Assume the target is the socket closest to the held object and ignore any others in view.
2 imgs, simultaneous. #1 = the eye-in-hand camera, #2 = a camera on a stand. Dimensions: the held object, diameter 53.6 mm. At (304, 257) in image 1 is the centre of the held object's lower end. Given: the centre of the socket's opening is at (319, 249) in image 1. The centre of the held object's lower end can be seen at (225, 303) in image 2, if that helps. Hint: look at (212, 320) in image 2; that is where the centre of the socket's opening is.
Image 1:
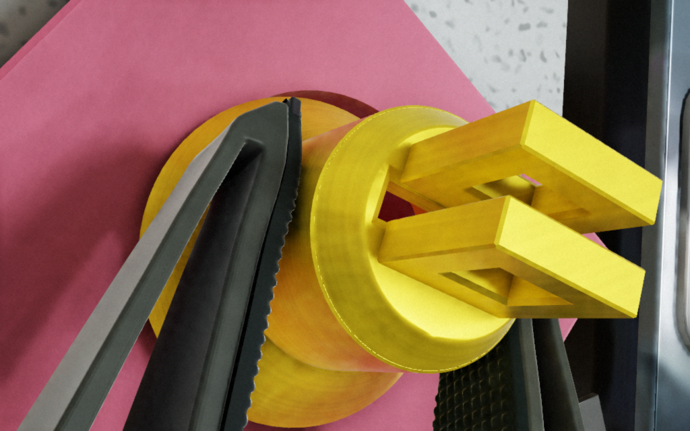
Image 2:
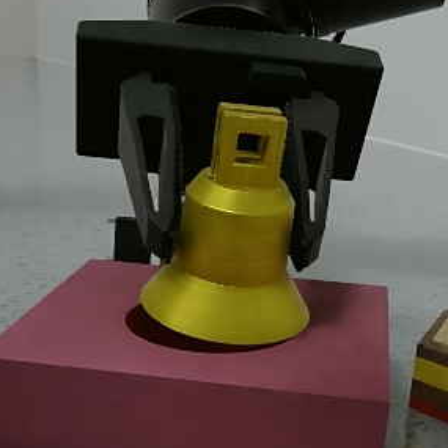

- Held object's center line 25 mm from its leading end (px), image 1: (384, 244)
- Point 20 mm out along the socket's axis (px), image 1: (381, 257)
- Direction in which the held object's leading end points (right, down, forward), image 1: [-0.48, 0.12, 0.87]
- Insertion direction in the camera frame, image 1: [-0.49, -0.02, 0.87]
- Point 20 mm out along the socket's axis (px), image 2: (214, 259)
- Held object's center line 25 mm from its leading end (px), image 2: (235, 229)
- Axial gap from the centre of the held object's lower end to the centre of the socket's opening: 4.5 mm
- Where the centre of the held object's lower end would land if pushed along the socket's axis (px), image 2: (224, 317)
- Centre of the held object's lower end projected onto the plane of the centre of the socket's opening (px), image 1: (292, 256)
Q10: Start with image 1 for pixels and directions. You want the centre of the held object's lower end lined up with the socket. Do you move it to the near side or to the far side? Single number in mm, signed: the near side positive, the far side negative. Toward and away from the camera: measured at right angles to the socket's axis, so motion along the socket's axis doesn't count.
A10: -5.0
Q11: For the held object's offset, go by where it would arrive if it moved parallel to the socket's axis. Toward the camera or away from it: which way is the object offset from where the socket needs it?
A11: Toward
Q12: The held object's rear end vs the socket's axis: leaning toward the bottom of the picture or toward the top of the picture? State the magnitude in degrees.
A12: 8° up
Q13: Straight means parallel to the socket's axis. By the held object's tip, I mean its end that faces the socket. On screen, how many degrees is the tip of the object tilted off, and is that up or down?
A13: 8°, down
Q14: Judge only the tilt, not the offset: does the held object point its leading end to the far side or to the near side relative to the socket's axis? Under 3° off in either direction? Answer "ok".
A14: ok
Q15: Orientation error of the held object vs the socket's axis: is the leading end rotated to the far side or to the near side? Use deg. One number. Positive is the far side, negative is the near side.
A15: 2
